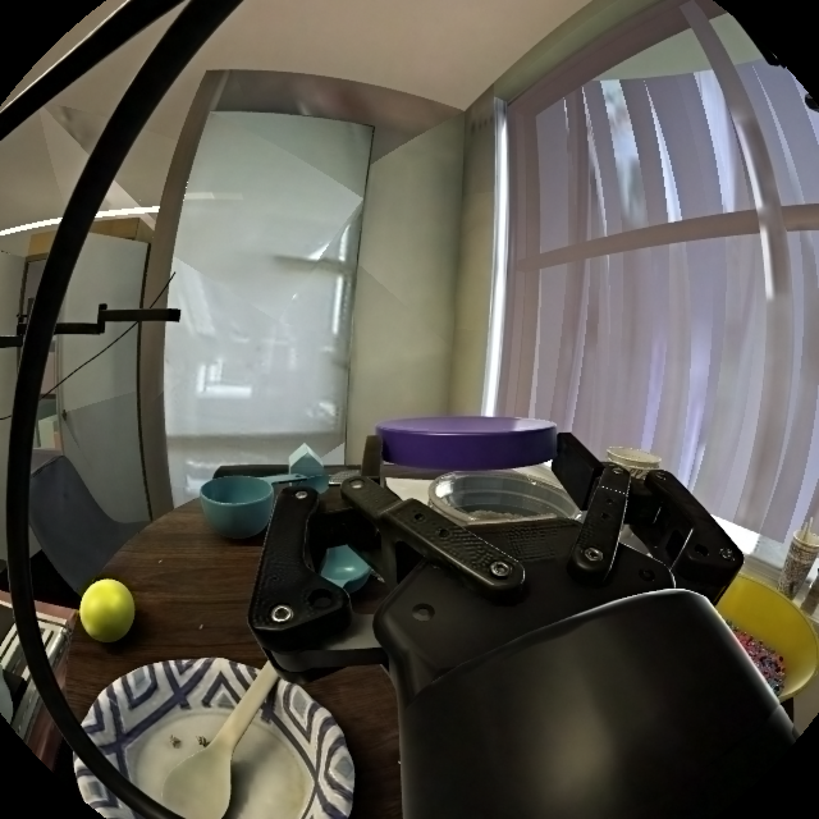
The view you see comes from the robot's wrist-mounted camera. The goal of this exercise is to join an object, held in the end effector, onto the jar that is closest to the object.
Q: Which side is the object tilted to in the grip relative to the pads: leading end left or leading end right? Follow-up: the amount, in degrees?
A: 0°
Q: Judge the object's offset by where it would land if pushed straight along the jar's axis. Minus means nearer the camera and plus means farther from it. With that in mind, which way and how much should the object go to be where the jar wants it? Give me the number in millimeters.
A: +9.5 mm
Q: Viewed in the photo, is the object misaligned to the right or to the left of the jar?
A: Left
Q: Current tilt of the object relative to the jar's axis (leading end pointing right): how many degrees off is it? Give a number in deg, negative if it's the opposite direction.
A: +7
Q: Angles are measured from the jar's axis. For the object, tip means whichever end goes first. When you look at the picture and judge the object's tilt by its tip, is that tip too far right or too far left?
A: The tip is too far right.
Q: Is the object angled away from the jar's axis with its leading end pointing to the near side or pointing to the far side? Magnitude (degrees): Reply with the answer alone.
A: Near side, 4°
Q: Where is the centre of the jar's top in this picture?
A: (506, 492)
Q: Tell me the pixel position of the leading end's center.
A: (465, 450)
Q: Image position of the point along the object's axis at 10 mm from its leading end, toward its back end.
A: (465, 431)
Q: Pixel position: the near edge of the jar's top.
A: (507, 525)
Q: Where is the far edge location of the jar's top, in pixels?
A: (506, 470)
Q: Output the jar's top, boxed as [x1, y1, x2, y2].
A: [431, 468, 580, 526]
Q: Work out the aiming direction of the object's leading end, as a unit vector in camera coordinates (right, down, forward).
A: [0.01, 1.00, 0.05]
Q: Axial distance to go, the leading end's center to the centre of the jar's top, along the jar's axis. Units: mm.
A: 23.0 mm
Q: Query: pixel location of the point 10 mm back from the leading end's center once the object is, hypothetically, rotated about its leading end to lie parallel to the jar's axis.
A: (468, 431)
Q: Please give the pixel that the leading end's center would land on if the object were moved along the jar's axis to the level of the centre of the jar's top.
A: (460, 491)
